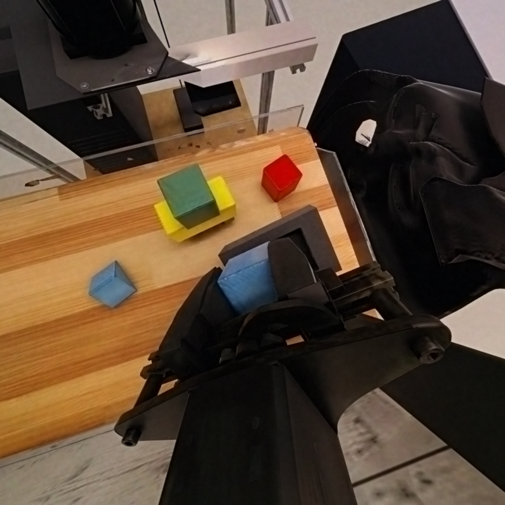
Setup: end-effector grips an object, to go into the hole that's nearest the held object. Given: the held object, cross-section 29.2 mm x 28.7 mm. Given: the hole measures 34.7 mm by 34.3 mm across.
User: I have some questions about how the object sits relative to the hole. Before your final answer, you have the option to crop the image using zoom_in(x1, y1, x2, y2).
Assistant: zoom_in(150, 170, 360, 380)
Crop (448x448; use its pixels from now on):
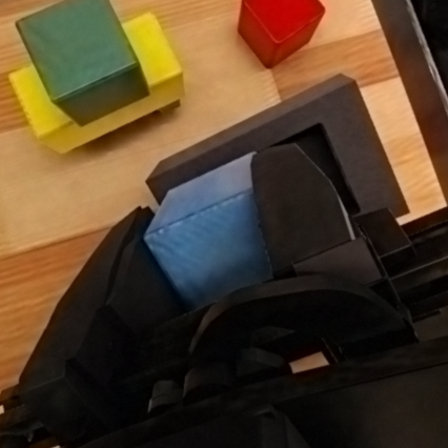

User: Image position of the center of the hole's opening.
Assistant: x=293, y=189

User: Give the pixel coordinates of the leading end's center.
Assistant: x=232, y=211

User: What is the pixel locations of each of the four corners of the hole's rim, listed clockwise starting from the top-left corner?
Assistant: x=224, y=167, x=321, y=121, x=362, y=211, x=268, y=250

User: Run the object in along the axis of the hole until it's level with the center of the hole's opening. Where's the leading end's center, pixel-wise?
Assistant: x=235, y=189

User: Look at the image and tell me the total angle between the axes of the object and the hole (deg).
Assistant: 1 degree
